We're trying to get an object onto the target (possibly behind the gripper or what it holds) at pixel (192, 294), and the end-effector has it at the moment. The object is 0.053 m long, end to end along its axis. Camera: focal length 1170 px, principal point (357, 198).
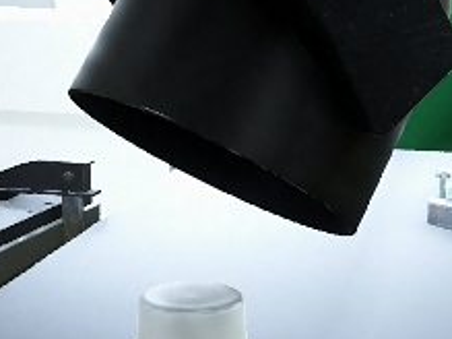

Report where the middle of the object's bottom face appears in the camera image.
(212, 166)
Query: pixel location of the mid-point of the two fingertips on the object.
(311, 94)
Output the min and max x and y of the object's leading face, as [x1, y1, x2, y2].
[67, 89, 355, 237]
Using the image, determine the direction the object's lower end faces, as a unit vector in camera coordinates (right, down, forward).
[-0.42, 0.89, -0.16]
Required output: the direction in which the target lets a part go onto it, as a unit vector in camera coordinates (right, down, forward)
[-0.03, 0.98, 0.21]
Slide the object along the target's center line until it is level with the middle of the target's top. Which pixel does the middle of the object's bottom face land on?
(211, 293)
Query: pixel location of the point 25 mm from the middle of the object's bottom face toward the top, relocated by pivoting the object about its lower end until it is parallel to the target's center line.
(213, 13)
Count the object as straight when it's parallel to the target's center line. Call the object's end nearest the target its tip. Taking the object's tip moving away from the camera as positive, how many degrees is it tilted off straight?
-19°
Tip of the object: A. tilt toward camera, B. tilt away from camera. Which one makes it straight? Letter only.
B
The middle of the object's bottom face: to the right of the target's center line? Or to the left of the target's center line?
Right
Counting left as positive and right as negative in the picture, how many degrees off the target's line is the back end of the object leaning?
-26°
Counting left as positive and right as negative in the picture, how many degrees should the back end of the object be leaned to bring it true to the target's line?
26°
